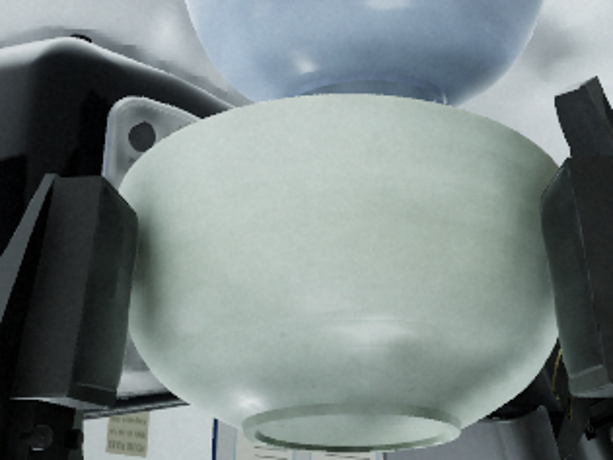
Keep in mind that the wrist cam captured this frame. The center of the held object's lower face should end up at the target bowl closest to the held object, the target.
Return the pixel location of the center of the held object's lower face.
(344, 235)

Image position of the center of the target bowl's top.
(365, 111)

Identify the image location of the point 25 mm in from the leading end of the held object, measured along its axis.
(346, 315)

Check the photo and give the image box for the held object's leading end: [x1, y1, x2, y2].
[116, 89, 569, 312]

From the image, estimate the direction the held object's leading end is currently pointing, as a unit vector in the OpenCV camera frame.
[-0.01, -0.84, 0.54]

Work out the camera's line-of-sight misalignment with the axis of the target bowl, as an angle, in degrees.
70

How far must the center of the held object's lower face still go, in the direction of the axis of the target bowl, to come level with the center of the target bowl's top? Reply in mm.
45 mm

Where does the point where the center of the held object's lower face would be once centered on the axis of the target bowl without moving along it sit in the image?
(367, 241)

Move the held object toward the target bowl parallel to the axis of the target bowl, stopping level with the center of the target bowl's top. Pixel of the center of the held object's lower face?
(343, 95)

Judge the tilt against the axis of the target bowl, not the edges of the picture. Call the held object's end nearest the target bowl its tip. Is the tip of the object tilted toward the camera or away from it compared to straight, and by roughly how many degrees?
Away from the camera, 19°

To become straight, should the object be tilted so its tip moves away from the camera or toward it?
It should be tilted so its tip moves toward the camera.

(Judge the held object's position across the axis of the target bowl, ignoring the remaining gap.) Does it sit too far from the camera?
No.

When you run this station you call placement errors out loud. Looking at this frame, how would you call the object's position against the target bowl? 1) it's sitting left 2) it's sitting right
1

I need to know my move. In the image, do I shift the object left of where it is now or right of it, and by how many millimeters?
Right of it, 7 mm

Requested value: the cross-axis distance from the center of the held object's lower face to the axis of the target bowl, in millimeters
16
